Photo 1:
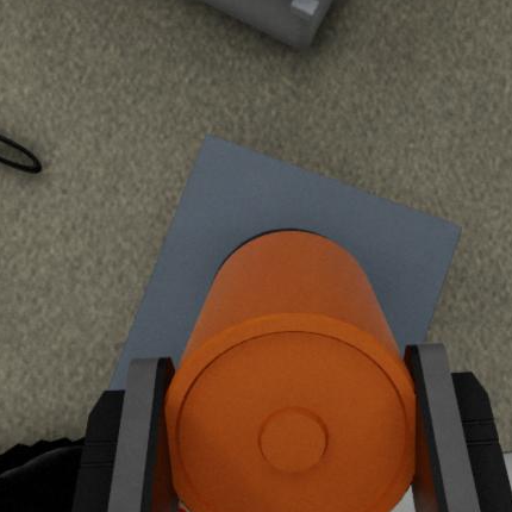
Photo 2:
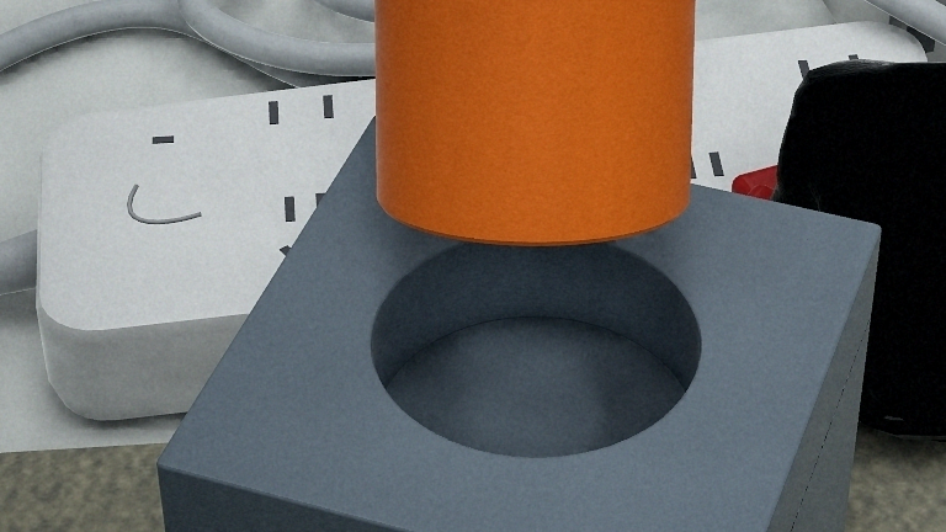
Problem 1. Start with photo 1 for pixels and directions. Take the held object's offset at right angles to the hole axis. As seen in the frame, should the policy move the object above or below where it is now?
Above
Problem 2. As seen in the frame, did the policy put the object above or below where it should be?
Below
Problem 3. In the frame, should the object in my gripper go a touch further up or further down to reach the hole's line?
up
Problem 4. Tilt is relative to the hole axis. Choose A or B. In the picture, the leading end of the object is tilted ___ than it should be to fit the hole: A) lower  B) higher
B
